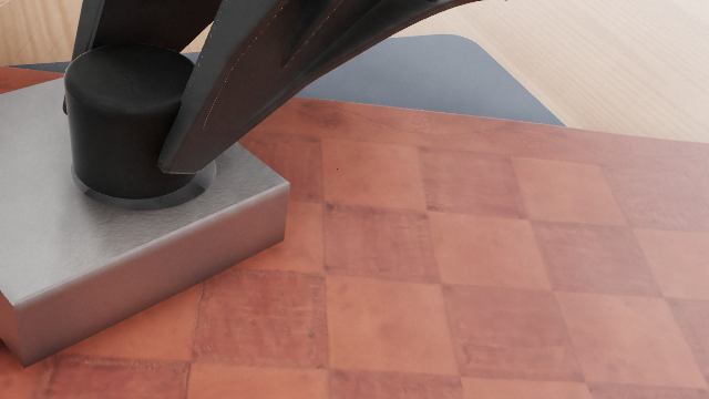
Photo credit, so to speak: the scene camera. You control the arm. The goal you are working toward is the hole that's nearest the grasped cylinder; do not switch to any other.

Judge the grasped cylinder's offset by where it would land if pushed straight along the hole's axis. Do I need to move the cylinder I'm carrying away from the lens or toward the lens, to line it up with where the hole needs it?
I need to move it away from the lens.
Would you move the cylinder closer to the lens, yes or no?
No
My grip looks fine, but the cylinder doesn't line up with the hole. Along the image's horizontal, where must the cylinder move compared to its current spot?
To the right of it.
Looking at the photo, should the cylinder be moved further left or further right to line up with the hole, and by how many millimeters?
Further right, 1.6 mm
